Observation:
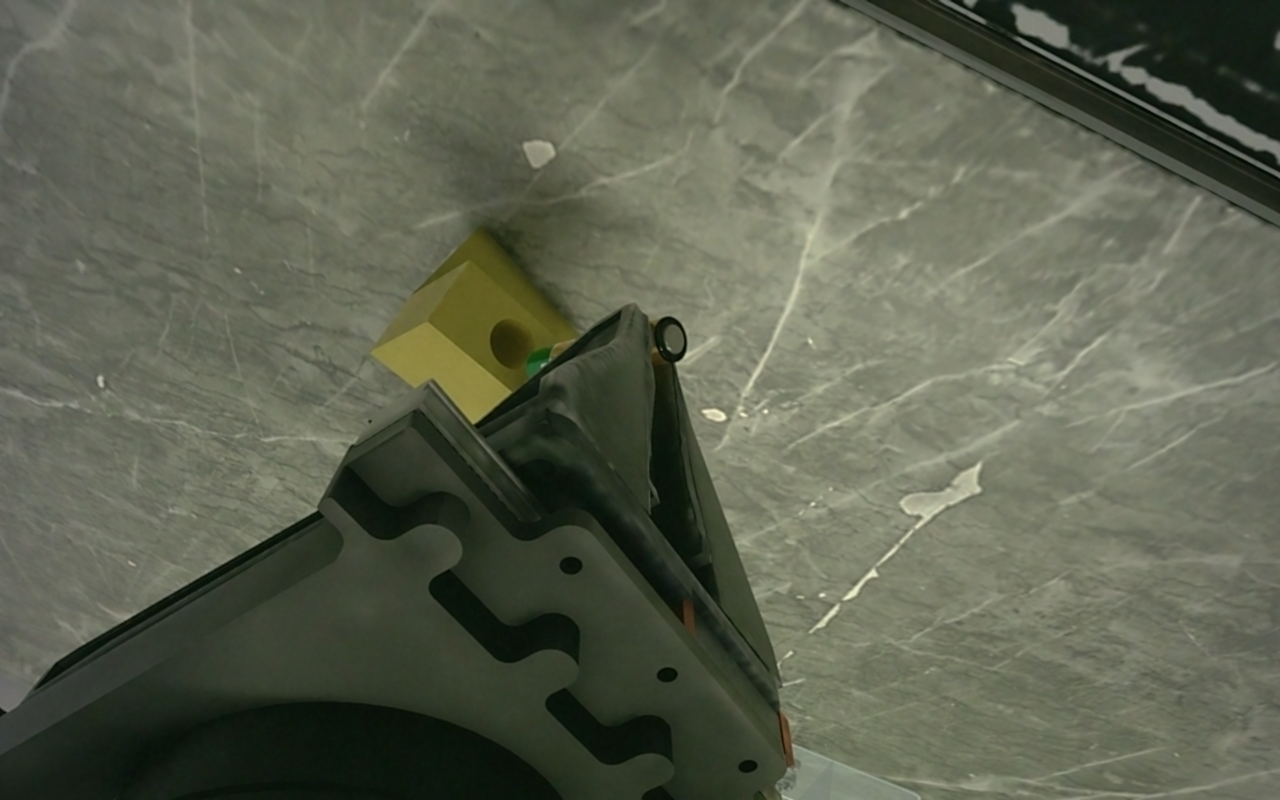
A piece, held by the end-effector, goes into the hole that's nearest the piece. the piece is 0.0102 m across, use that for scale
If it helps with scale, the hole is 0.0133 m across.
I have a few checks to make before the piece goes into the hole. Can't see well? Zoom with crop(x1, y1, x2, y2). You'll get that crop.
crop(430, 280, 610, 460)
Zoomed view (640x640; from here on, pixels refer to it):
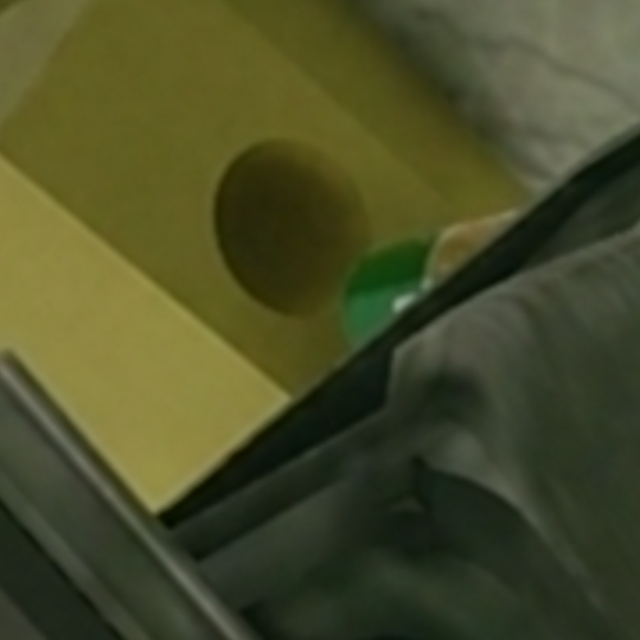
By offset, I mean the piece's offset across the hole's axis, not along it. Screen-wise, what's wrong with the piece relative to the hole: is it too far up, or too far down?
It's too far down on the screen.
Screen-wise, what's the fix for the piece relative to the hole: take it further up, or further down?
Take it further up on the screen.
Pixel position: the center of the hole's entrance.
[293, 228]
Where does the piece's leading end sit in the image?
[384, 318]
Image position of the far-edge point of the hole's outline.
[364, 202]
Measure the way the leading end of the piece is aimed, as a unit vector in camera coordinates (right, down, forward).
[-0.74, 0.12, 0.66]
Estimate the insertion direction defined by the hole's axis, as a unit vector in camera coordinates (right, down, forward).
[-0.64, 0.16, 0.75]
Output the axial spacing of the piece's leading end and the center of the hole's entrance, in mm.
7.7
